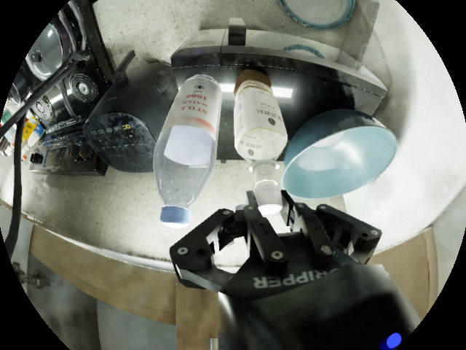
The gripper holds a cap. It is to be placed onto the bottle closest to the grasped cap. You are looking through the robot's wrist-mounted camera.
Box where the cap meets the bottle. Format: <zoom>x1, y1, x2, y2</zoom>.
<zoom>220, 130, 320, 230</zoom>
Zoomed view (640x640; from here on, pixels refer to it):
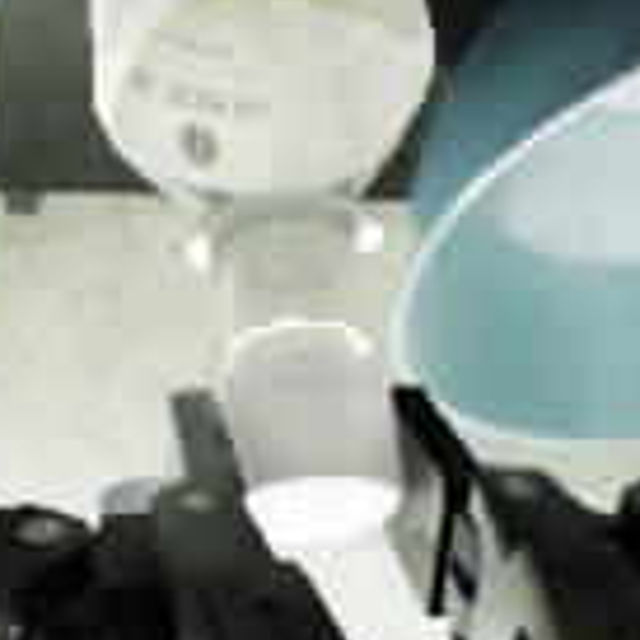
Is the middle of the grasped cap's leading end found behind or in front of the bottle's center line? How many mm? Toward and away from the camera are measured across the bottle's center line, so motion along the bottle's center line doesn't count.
1.9 mm behind
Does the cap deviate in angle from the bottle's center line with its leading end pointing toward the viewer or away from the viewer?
away
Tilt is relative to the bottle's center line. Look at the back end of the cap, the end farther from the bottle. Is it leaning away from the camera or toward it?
Toward it
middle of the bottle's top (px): [295, 355]
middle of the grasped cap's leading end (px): [298, 397]
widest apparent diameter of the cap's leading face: 182 px
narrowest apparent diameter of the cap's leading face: 88 px
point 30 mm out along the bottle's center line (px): [311, 535]
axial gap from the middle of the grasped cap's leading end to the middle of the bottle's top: 6.5 mm
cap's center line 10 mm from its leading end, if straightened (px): [303, 455]
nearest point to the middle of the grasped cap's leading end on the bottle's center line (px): [299, 392]
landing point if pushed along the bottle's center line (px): [294, 360]
